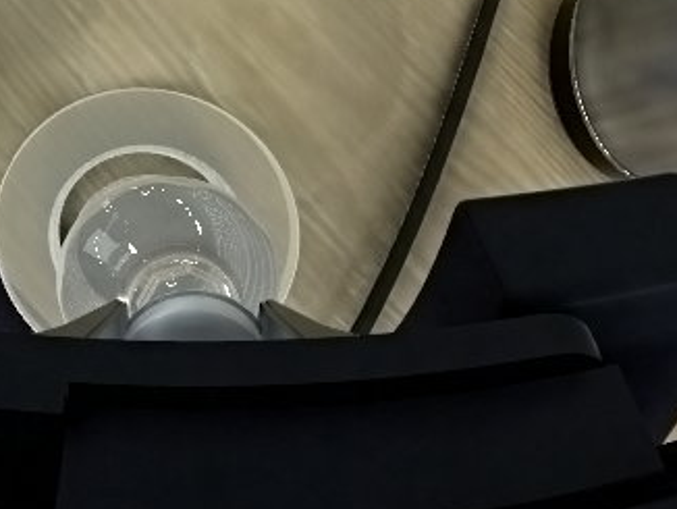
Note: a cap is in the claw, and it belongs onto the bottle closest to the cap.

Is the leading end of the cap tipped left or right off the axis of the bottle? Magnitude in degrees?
6.0° right
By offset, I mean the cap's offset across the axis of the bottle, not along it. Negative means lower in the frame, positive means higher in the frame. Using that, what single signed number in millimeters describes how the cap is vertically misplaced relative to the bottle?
-3.3 mm
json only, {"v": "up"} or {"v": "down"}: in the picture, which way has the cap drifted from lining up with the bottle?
{"v": "down"}
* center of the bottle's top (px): (186, 312)
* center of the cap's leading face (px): (193, 359)
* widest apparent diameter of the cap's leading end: 156 px
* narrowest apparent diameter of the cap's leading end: 137 px
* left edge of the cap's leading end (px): (115, 357)
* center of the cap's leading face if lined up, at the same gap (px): (204, 343)
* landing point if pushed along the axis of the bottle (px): (177, 326)
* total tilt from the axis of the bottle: 8.1°
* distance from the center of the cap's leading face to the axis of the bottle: 3.9 mm
